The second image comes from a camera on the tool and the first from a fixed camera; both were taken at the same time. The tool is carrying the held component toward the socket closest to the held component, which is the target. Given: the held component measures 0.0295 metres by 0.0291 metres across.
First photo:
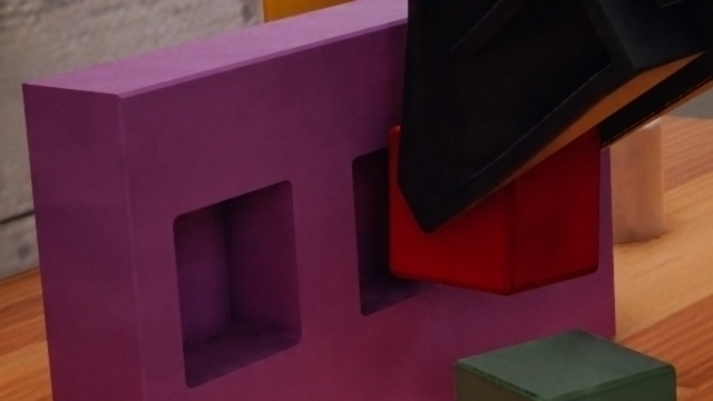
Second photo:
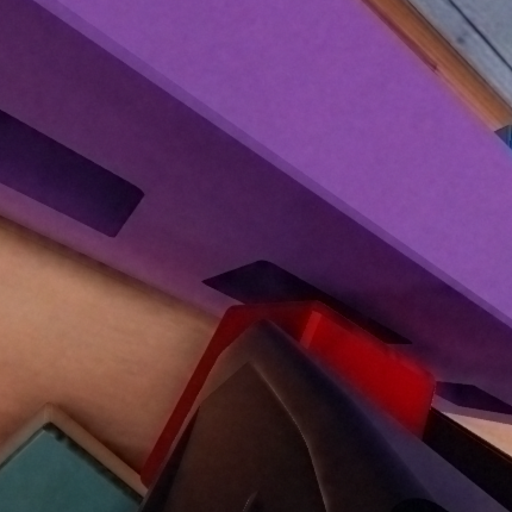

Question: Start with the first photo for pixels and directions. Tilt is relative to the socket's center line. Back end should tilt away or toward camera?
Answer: away
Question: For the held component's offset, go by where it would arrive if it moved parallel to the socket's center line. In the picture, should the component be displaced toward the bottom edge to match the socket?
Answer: Yes
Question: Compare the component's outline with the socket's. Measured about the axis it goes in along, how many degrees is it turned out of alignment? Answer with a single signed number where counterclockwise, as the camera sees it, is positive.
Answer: -5 degrees
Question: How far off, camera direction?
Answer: 3.4 mm too far from the camera.
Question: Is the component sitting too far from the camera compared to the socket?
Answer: Yes
